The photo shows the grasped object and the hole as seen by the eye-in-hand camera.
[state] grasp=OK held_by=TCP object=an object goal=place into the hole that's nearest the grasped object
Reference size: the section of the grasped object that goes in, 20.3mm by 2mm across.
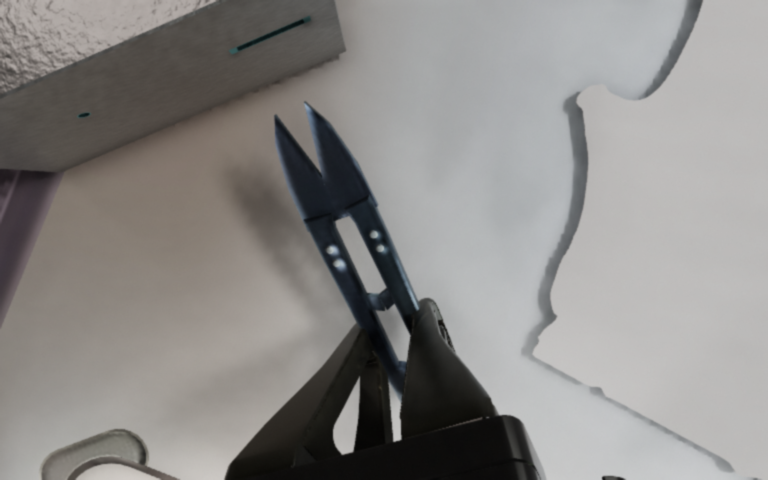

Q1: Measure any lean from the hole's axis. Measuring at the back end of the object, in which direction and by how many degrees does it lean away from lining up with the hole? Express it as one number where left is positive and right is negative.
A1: -3°
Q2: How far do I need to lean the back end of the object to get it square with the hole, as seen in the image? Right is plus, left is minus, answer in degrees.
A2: -3°
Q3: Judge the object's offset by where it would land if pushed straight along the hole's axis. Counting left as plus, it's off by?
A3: 3 mm
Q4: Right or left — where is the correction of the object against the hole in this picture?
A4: Right
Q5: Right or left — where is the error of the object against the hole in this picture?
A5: Left
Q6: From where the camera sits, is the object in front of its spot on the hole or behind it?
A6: in front
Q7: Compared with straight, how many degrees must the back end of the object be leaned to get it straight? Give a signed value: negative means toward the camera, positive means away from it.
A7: -14°
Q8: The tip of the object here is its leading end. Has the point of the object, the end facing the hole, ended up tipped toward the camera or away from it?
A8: Toward the camera
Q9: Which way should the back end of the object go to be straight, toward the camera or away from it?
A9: Toward the camera, by 14°.
